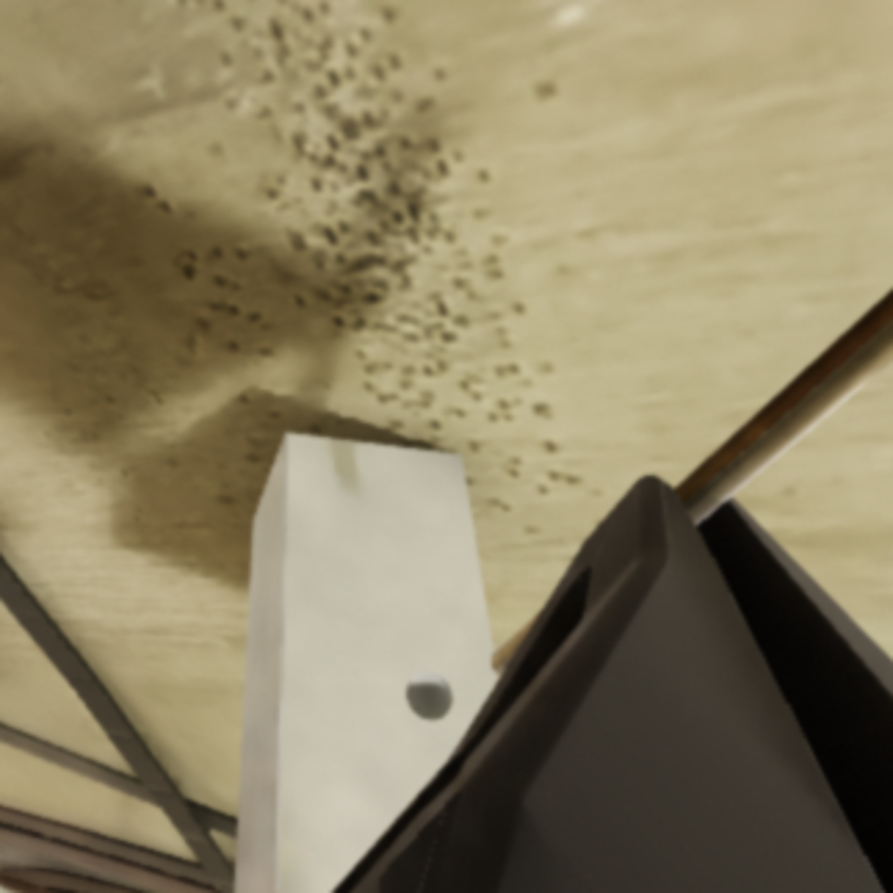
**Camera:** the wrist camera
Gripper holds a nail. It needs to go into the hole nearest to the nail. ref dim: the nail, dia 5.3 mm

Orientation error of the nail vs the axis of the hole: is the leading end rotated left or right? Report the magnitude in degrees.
Left, 2.6°

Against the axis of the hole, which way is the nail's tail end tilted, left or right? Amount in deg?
Right, 2.6°

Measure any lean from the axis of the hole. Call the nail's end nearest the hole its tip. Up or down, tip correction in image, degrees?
Down 3.2°

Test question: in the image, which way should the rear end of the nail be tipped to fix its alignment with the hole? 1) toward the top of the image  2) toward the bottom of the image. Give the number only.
1

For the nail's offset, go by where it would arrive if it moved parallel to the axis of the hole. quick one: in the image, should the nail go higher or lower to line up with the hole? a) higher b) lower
a

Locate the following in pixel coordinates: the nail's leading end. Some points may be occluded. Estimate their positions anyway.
(503, 665)

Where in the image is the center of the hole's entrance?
(429, 695)

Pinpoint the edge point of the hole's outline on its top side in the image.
(430, 671)

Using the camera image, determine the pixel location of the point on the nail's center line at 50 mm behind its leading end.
(693, 499)

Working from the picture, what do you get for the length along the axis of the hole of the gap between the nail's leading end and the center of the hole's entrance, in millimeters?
31.5 mm

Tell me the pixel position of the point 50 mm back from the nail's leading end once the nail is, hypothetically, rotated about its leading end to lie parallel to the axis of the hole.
(673, 474)

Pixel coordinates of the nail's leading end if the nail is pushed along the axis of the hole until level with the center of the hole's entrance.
(434, 744)
